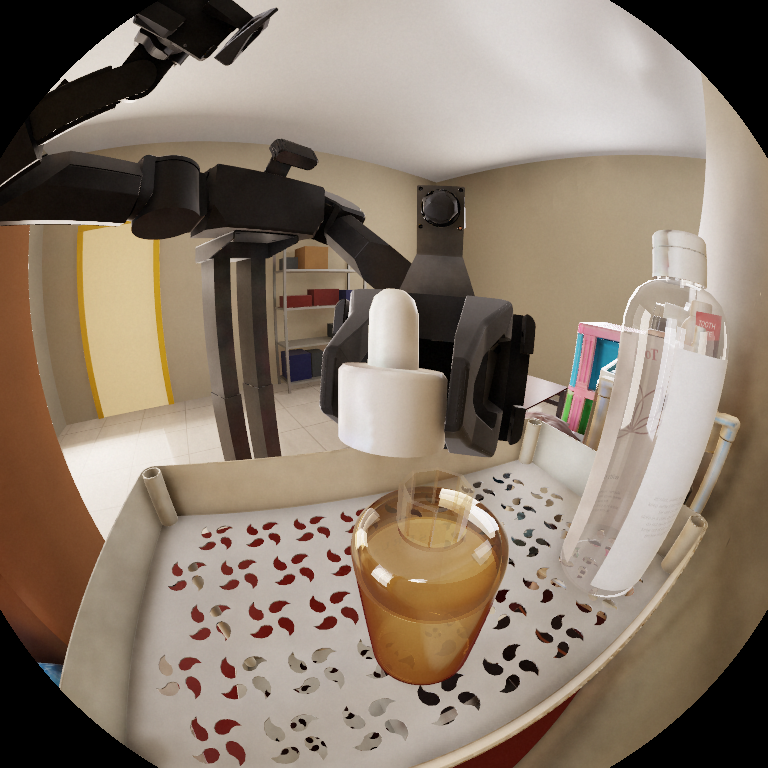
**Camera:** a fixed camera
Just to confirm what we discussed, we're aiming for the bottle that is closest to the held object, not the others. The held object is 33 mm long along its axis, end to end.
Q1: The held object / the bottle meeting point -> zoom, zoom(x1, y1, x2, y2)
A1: zoom(200, 230, 540, 570)
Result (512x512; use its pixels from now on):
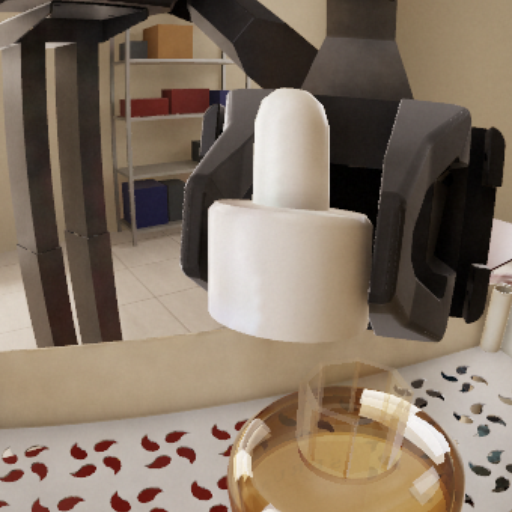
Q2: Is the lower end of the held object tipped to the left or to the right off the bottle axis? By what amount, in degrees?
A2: left, 3 degrees
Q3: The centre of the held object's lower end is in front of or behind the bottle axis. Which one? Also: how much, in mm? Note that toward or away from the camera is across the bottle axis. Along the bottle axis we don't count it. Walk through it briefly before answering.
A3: Lower end at (288, 313), bottle at (356, 387)
Gap along the axis ≈ 15.3 mm
Pushed straight on, it lands at (285, 393)
Its miss has a component of 10.8 px toward the viewer
Scale that way ≈ 3.52 px/mm
Offset = 10.8 / 3.52 = 3.1 mm
=> in front, 3.1 mm
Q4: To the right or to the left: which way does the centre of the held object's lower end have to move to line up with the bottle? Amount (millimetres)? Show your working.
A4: Lower end at (288, 313), bottle at (356, 387)
Gap along the axis ≈ 15.3 mm
Pushed straight on, it lands at (285, 393)
Its miss has a component of 70.6 px to the left
Scale that way ≈ 5.87 px/mm
Offset = 70.6 / 5.87 = 12.0 mm
=> right, 12.0 mm
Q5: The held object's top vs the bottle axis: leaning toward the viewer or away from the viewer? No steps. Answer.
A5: away
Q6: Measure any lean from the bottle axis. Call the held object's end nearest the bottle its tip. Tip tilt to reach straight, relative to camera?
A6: 12° away from the camera.
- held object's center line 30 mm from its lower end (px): (308, 114)
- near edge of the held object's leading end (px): (279, 340)
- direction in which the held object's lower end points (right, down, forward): [-0.10, 0.99, 0.12]
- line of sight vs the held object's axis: 73 degrees
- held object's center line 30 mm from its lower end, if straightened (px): (294, 112)
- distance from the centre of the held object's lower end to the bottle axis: 12.4 mm
